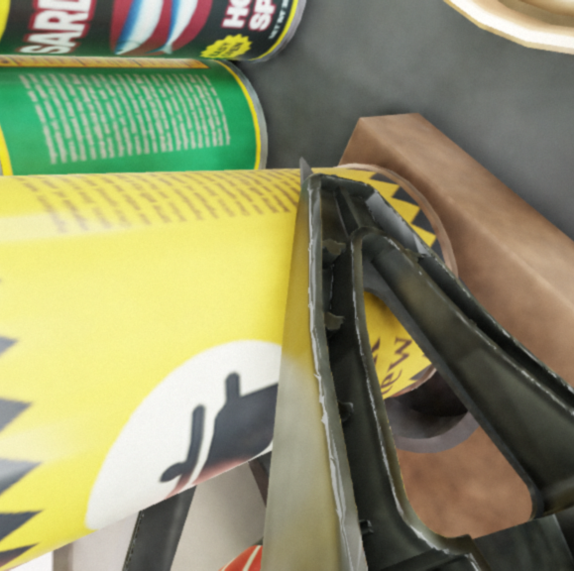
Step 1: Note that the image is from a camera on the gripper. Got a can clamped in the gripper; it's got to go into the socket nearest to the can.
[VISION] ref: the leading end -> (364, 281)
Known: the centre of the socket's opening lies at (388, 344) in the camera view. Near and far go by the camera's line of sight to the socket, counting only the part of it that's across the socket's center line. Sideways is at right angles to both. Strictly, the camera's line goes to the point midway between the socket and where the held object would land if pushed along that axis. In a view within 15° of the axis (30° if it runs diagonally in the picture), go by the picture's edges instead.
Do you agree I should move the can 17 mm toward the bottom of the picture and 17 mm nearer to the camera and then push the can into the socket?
Not yet. That move goes the wrong way. Tilt the can's back end 6° toward the bottom of the picture, pivoting on its leading end. Move the can 17 mm toward the bottom of the picture and 17 mm further from the camera. Then push it straight in.
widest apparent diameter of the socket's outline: 206 px
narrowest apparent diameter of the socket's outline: 147 px
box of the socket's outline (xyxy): [315, 245, 478, 439]
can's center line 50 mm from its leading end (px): (162, 328)
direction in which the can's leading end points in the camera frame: [0.67, -0.16, 0.72]
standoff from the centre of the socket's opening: 16 mm
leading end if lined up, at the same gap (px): (349, 366)
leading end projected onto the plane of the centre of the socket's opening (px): (405, 265)
